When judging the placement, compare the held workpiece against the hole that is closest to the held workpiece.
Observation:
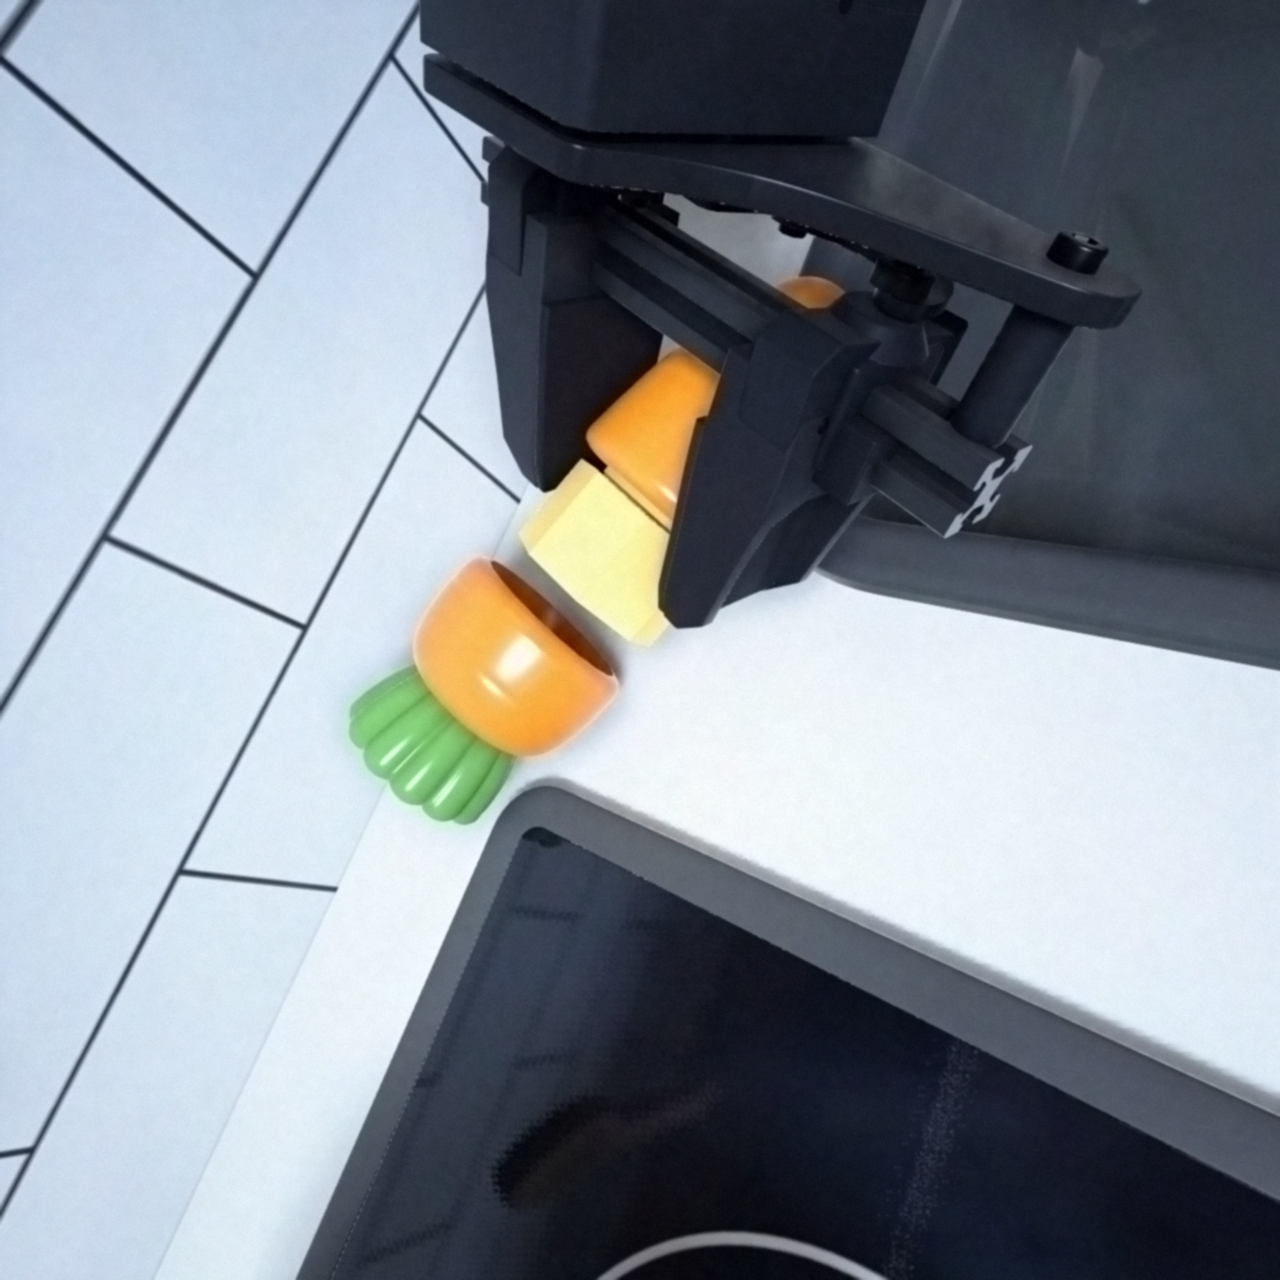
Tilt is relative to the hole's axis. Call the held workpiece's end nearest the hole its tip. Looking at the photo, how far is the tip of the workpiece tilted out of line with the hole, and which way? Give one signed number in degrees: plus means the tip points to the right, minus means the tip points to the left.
3°

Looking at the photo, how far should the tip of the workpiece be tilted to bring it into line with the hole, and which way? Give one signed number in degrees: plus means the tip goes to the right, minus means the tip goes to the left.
-3°

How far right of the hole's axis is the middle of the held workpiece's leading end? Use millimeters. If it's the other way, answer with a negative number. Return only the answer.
+1

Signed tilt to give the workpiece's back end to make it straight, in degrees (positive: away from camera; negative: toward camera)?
+4°

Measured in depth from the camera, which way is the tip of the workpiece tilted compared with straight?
Away from the camera

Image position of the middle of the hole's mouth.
(553, 618)

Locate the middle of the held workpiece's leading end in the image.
(584, 590)

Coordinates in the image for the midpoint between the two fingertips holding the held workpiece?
(650, 510)

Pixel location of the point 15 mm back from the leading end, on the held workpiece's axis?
(638, 529)

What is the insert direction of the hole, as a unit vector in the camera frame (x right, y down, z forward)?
[-0.69, 0.72, 0.06]

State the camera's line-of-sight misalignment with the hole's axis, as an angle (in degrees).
83

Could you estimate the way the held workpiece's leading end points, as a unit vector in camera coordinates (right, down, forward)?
[-0.66, 0.74, 0.14]

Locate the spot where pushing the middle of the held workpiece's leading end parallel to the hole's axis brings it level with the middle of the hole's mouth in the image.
(555, 621)
